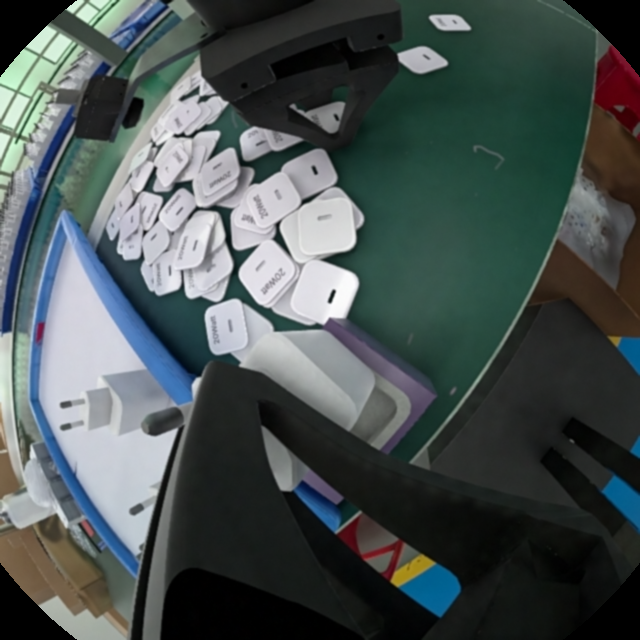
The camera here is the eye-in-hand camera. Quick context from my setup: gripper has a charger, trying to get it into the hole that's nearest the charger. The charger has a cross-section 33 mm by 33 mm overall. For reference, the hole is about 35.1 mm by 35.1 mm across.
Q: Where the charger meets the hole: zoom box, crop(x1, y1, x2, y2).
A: crop(200, 180, 520, 500)
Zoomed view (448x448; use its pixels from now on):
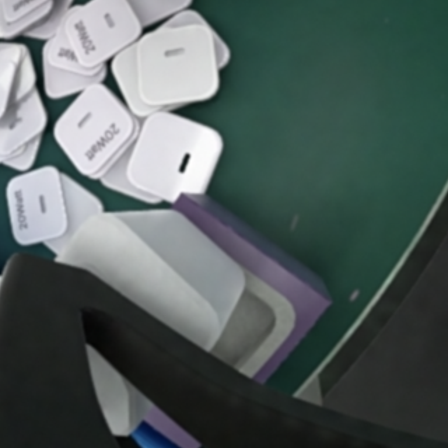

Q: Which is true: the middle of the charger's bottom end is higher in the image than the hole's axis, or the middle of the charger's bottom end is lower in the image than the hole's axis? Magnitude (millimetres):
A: 14 mm higher

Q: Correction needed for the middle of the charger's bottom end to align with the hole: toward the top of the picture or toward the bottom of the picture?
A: down

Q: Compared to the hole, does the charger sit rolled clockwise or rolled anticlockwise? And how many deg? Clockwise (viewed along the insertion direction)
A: 6° clockwise

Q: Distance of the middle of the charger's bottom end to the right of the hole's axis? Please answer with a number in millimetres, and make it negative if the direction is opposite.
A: -8

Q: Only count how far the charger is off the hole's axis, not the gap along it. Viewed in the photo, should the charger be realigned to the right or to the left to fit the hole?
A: Right

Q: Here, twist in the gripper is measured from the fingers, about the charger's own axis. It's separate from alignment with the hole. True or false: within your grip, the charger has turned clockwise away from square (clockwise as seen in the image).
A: True

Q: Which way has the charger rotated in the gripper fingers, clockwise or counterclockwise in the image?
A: Clockwise

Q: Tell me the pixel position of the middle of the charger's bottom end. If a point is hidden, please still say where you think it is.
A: (173, 281)

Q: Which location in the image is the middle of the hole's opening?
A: (201, 326)

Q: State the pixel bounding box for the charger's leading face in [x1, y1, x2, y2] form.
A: [101, 201, 254, 355]

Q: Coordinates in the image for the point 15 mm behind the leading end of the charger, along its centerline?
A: (157, 292)

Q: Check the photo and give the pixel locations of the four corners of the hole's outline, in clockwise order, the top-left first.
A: (187, 244), (285, 316), (213, 399), (125, 331)

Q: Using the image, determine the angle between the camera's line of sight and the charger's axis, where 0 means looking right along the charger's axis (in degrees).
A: 20

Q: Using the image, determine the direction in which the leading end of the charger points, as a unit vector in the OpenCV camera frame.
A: [0.29, 0.02, 0.96]

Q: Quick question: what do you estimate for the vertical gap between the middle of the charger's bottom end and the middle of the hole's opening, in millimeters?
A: 2

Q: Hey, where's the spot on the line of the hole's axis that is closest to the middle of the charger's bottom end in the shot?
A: (199, 328)

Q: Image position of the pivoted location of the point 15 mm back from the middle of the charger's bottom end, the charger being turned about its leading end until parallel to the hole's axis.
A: (157, 292)

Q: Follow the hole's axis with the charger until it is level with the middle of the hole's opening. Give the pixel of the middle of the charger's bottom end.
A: (175, 279)
